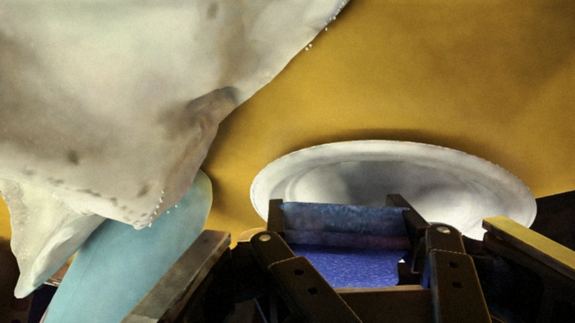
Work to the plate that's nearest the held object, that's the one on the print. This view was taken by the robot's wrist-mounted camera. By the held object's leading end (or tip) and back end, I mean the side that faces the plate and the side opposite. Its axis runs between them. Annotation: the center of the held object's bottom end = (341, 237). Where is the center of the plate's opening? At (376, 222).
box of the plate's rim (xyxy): [270, 161, 507, 258]
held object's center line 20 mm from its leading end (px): (341, 271)
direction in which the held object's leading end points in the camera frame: [0.07, -0.86, 0.50]
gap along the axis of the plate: 20 mm
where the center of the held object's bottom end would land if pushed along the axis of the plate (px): (344, 206)

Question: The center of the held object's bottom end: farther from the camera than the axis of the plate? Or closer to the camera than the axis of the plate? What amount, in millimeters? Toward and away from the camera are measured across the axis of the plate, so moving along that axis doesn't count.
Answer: closer, 20 mm

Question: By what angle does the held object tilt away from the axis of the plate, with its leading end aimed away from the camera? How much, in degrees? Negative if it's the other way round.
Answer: -3

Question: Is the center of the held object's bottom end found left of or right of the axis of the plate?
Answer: left

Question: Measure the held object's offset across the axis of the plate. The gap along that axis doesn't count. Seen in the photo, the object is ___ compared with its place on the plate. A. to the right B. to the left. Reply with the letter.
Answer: B

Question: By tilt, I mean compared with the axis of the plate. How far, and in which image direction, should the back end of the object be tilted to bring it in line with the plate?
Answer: 6° to the left
